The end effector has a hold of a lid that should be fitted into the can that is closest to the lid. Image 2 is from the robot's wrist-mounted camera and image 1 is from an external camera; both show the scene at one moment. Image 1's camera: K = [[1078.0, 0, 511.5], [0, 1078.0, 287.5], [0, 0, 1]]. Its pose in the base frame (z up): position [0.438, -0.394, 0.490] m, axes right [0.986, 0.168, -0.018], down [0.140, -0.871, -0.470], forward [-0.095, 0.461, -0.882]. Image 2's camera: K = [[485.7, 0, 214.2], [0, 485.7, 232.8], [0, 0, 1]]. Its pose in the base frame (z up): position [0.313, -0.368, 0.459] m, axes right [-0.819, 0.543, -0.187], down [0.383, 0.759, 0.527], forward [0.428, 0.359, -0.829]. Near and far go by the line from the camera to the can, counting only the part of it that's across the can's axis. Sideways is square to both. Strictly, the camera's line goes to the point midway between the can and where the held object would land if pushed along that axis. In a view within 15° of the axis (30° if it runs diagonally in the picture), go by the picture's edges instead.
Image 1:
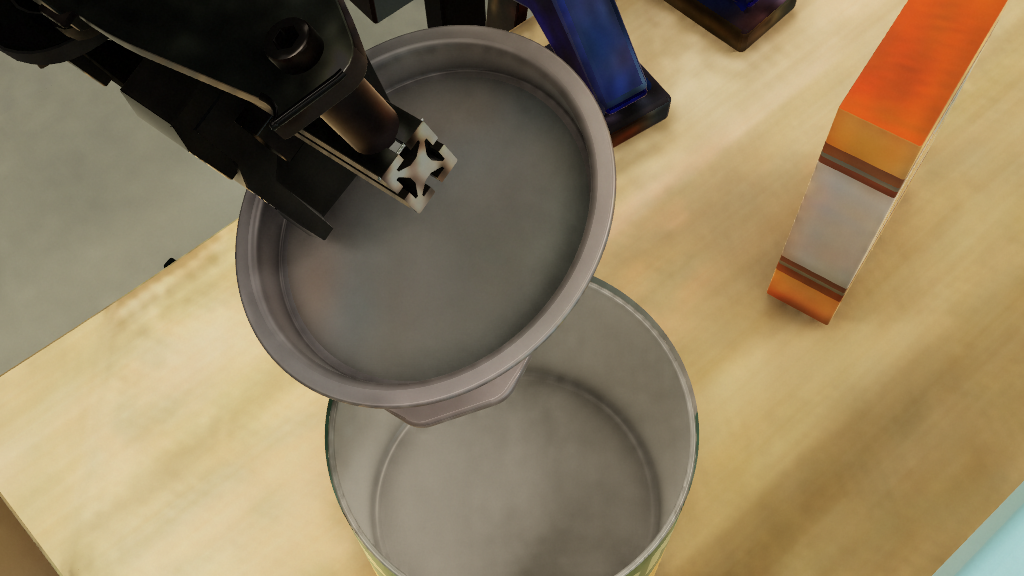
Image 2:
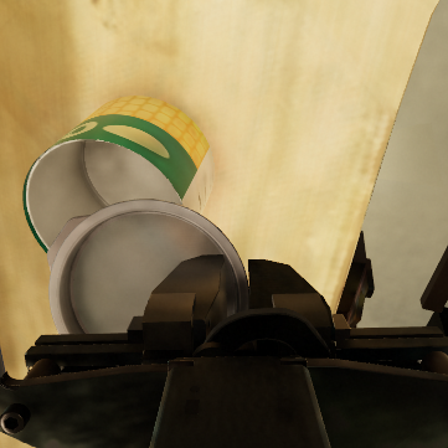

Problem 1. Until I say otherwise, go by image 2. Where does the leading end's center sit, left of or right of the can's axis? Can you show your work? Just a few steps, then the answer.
Leading end at (153, 290), can at (106, 219)
Gap along the axis ≈ 26.4 mm
Pushed straight in, it lands at (173, 247)
Its miss has a component of 72.7 px right
Scale that way ≈ 2.65 px/mm
Offset = 72.7 / 2.65 = 27.4 mm
Final answer: Right
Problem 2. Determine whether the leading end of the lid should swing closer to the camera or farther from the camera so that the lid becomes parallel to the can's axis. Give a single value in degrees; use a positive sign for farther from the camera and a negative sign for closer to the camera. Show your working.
Leading end at (153, 290)
10 mm back along its center line: (148, 302)
If it were straight, that would be at (144, 310)
The difference has a component of 7.7 px closer to the camera
At about 2.29 px/mm, that's 7.7 / 2.29 = 3.4 mm
Its tail end leans asin(3.4 / 10) = 20° that way, so its leading end points farther from the camera
Final answer: -20
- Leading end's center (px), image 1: (435, 226)
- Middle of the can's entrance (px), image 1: (511, 425)
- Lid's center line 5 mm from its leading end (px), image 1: (423, 214)
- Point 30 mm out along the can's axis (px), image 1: (508, 354)
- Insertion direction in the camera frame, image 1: [0.02, 0.47, 0.88]
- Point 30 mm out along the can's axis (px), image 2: (72, 265)
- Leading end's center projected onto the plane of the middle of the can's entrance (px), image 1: (446, 299)
